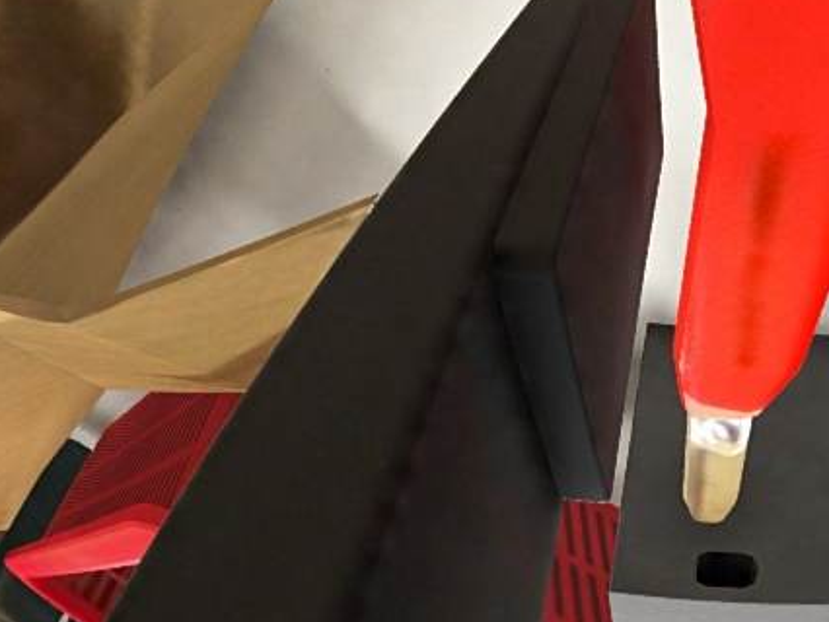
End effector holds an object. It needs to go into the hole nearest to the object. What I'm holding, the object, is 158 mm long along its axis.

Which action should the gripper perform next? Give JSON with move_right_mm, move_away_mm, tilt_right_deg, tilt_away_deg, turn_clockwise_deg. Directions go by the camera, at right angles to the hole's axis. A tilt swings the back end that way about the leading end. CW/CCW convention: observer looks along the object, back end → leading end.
{"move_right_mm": 4.5, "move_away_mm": -3.7, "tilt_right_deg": 0, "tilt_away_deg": 5, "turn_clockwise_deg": 0}
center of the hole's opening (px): (725, 569)
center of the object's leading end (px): (708, 512)
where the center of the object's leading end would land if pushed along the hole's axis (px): (704, 550)
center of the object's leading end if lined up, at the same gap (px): (731, 533)
